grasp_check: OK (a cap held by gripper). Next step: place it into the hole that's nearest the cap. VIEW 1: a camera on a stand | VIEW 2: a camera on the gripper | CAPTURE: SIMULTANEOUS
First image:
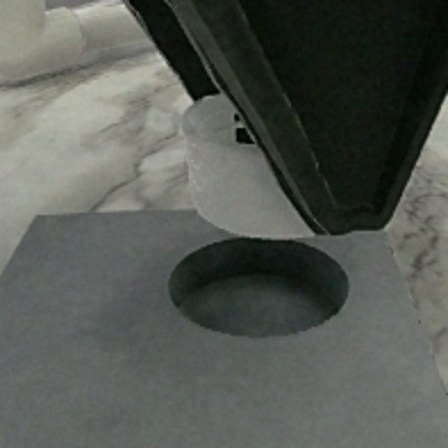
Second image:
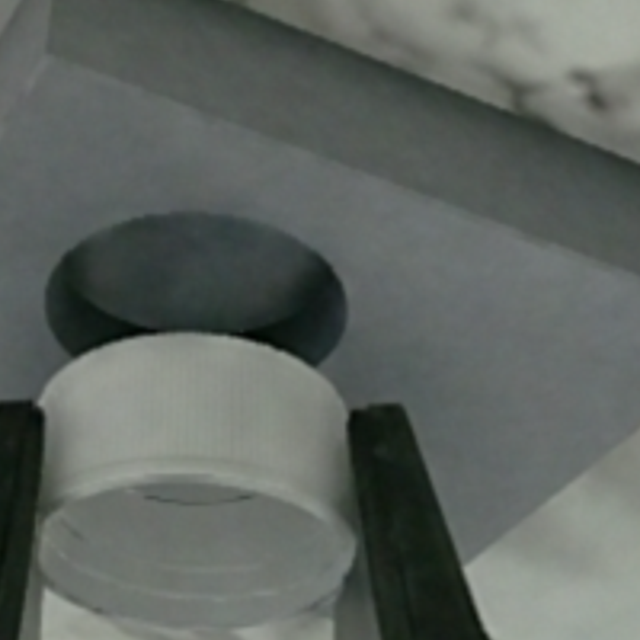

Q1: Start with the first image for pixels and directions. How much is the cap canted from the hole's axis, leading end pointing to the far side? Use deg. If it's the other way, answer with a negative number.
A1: 2.2

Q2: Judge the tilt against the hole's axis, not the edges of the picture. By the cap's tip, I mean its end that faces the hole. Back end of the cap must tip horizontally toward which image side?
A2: Right

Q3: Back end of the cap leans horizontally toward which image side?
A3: Left

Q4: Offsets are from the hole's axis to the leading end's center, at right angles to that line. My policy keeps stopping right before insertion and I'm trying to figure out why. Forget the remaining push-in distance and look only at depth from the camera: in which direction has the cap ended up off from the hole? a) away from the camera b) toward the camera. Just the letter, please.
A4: a

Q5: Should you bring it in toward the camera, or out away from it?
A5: In toward the camera

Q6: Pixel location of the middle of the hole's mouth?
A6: (258, 280)

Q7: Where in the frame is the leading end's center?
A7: (283, 195)

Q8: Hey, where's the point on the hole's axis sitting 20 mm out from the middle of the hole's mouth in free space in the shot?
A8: (260, 174)

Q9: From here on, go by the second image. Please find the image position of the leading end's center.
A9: (191, 413)

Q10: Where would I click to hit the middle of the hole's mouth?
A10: (194, 311)

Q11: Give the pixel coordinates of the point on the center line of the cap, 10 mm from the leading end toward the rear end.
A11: (190, 508)

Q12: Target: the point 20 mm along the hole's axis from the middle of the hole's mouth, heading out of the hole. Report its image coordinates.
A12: (190, 478)

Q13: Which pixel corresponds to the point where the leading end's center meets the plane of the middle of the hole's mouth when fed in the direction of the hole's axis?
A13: (195, 286)

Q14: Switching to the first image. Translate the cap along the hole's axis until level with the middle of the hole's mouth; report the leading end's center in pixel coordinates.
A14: (280, 274)
